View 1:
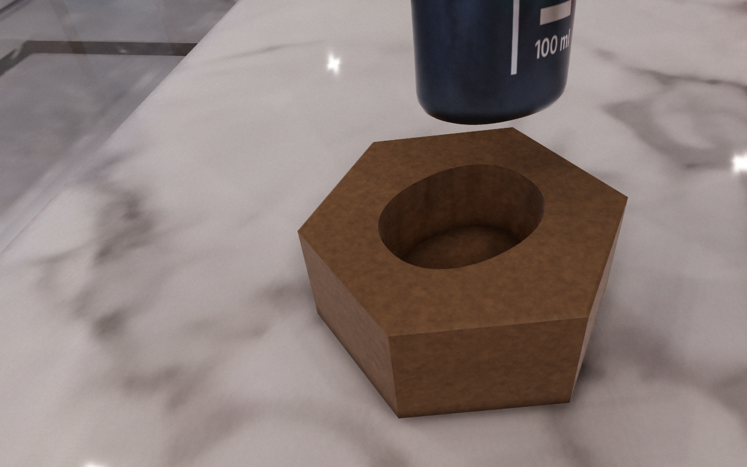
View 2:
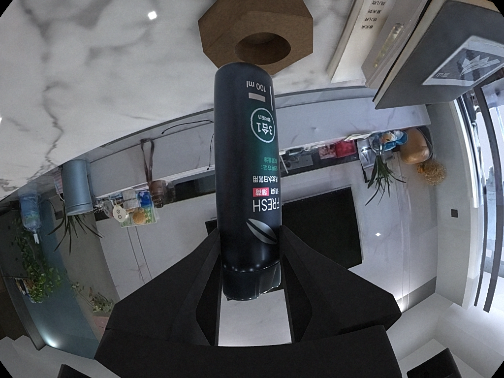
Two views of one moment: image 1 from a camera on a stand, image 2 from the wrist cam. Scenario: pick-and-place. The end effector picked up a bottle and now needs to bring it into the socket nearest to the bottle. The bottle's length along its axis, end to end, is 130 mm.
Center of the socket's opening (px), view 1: (461, 212)
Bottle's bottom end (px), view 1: (490, 103)
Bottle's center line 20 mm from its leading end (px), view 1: (494, 18)
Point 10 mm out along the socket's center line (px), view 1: (461, 180)
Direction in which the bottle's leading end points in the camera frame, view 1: [0.05, 0.84, 0.53]
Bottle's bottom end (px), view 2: (244, 74)
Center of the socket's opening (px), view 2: (263, 50)
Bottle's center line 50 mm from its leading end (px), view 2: (247, 151)
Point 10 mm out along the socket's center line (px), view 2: (267, 61)
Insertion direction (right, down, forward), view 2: [-0.23, -0.97, 0.00]
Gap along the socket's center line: 20.0 mm
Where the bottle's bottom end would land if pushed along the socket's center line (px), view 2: (237, 50)
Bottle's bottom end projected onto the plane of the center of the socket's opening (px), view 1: (487, 169)
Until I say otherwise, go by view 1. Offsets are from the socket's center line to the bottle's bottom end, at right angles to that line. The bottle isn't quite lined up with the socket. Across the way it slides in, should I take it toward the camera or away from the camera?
toward
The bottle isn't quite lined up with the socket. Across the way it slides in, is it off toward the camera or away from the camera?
away
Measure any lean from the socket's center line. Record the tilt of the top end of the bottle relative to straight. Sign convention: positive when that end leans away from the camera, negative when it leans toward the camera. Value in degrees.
11°
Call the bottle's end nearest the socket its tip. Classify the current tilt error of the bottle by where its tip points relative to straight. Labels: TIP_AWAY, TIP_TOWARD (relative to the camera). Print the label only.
TIP_TOWARD
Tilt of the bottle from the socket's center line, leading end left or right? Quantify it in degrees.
Left, 1°
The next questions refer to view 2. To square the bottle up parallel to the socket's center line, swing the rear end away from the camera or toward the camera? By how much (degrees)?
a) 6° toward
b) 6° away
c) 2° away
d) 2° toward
c
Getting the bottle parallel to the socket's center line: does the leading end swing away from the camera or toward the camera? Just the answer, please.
Toward
